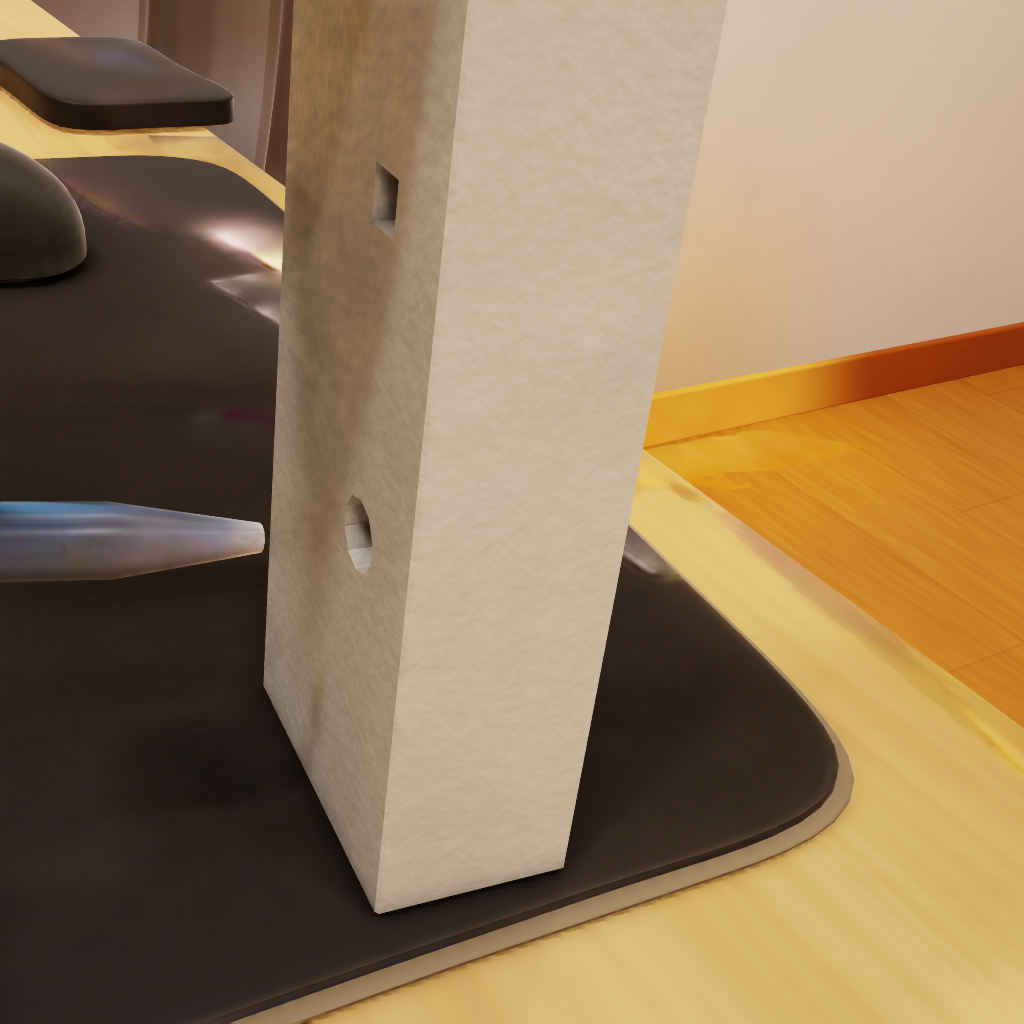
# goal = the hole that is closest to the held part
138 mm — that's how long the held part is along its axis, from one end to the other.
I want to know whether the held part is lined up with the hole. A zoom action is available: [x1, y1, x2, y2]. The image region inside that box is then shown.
[0, 170, 560, 730]
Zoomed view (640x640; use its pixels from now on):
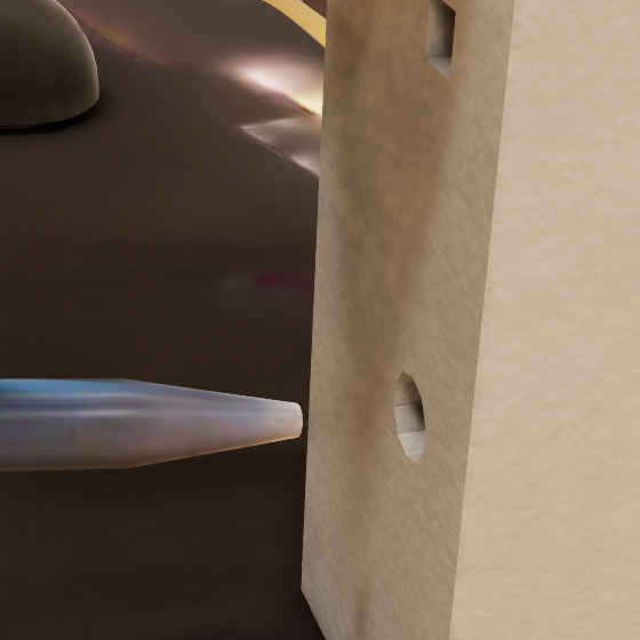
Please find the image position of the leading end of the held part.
[297, 420]
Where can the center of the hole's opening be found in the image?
[409, 416]
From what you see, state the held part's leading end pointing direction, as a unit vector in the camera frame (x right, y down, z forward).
[0.89, -0.02, 0.45]
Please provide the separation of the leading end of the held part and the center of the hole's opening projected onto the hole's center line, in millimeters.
12.8 mm
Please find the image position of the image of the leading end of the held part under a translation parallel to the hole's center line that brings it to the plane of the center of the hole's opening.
[401, 407]
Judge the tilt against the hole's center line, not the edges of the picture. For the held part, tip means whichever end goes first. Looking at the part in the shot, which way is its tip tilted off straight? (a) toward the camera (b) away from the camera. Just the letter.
b
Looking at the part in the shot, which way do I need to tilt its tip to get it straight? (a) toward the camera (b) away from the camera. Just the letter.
a
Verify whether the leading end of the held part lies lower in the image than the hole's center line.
no
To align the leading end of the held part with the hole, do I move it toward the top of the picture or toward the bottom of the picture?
down
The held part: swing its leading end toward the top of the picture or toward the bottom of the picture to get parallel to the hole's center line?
up
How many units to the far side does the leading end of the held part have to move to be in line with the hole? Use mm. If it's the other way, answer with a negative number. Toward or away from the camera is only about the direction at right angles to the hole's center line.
-2.6
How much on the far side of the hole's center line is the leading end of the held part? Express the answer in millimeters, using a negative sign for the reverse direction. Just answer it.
+2.6
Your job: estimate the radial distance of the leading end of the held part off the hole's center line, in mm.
2.9 mm
